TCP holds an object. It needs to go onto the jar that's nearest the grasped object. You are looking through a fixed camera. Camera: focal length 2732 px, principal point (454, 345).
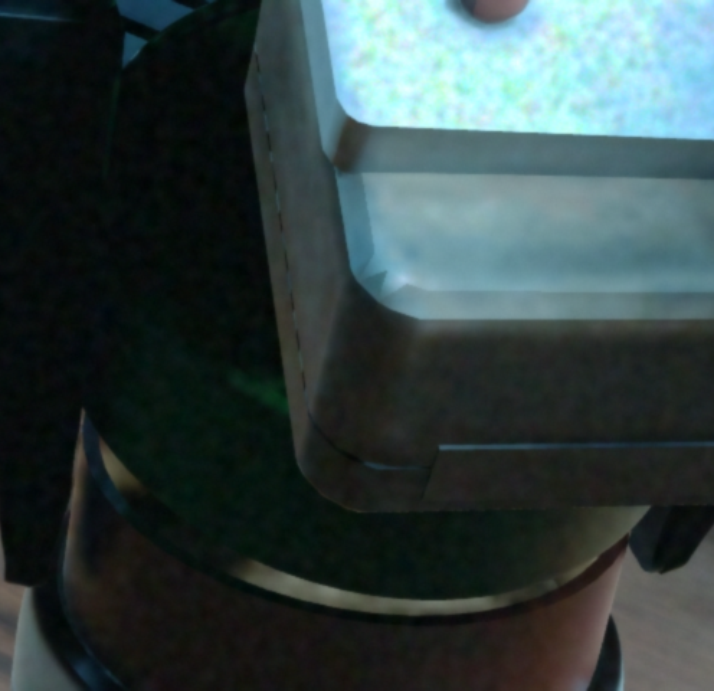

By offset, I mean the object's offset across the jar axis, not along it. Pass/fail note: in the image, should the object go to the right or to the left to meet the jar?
To the right

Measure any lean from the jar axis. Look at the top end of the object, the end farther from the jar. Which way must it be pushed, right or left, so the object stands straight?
Left

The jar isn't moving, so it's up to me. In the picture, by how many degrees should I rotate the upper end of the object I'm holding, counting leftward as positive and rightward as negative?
5.8°

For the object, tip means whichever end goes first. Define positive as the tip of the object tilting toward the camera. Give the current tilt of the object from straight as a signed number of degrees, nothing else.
-17.3

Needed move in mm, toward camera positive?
2.3 mm
